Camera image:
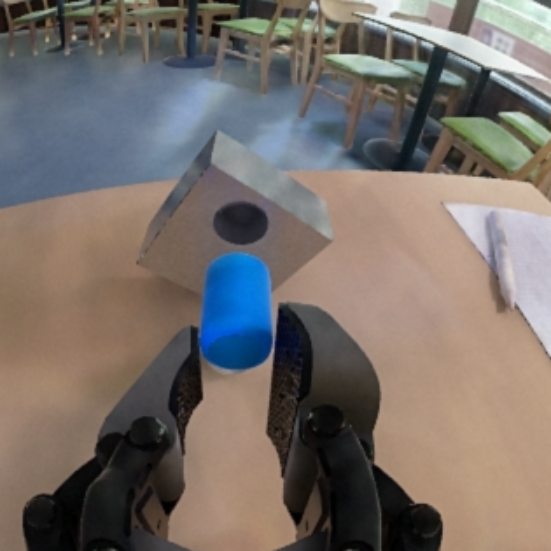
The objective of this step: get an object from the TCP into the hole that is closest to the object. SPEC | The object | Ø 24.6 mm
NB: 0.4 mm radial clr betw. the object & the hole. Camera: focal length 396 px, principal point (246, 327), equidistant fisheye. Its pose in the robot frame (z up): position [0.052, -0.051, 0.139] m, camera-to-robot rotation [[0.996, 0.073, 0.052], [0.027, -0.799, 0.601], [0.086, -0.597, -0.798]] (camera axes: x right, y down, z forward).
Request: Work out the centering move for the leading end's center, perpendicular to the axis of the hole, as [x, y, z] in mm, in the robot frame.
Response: [0.0, 0.0, -3.5]

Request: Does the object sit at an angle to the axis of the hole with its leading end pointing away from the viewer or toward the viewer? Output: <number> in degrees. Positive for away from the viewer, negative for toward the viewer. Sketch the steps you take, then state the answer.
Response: If it were straight, the object would be seen about 46° from end-on
It's seen about 42° from end-on
Its back end leans 46 - 42 = 4° toward the viewer, so its leading end points away from the viewer
Answer: 4

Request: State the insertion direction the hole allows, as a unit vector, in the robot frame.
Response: [0.00, 1.00, 0.00]

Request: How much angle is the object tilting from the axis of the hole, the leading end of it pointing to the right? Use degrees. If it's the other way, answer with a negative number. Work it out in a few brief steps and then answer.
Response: Leading end at (237, 278)
30 mm back along its center line: (236, 338)
If it were straight, that would be at (234, 342)
The difference has a component of 1.9 px to the right
At about 3.0 px/mm, that's 1.9 / 3.0 = 0.6 mm
Its back end leans asin(0.6 / 30) = 1° that way, so its leading end points to the left
Answer: -1
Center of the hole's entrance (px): (240, 224)
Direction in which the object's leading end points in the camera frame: [0.00, -0.75, 0.66]
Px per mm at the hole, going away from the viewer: 1.7
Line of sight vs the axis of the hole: 38°
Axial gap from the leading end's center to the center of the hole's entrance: 37.9 mm
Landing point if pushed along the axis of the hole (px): (241, 218)
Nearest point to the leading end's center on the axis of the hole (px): (237, 284)
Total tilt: 5°
